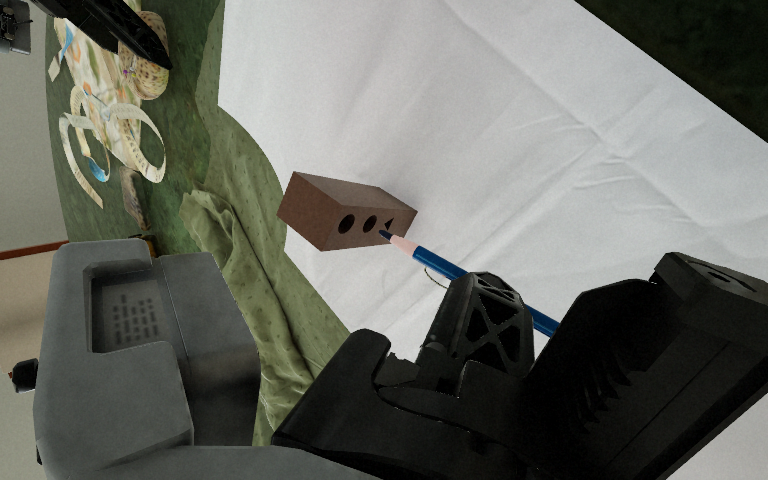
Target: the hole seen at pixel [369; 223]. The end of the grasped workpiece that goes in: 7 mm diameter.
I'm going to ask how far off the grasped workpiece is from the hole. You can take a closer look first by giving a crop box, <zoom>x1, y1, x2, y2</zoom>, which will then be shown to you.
<zoom>330, 170, 450, 290</zoom>
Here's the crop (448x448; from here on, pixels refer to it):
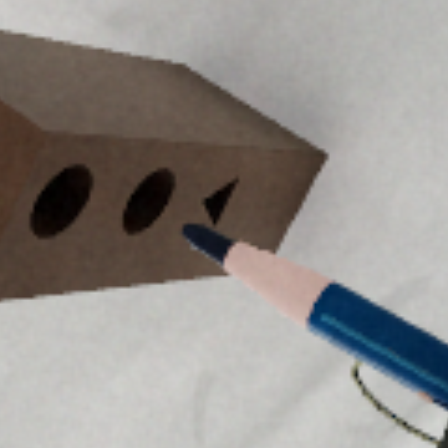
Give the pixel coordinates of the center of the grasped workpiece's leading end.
[183, 227]
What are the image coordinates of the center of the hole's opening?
[148, 201]
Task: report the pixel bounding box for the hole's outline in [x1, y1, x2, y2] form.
[122, 168, 174, 234]
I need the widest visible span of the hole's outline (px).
77 px
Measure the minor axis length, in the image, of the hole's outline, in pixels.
35 px
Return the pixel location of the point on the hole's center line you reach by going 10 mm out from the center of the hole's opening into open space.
[202, 239]
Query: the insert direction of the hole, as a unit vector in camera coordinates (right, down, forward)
[-0.75, -0.53, 0.40]
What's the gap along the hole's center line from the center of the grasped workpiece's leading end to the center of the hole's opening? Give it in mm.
10.5 mm
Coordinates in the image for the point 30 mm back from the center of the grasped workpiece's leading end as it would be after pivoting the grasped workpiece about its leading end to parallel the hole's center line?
[368, 357]
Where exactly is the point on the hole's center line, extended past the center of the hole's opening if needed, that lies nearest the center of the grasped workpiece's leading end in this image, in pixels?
[205, 240]
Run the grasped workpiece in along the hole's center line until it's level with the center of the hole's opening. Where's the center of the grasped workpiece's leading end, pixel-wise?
[124, 186]
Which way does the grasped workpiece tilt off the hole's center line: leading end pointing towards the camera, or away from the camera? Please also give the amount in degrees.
Towards, 2 deg
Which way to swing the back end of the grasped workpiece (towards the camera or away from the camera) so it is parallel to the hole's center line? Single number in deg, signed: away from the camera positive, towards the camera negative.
-2
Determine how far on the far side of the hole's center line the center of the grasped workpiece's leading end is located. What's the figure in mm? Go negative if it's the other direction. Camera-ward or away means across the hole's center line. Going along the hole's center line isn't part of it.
-8.1
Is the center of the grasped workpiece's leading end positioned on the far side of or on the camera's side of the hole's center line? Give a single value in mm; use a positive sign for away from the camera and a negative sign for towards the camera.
-8.1
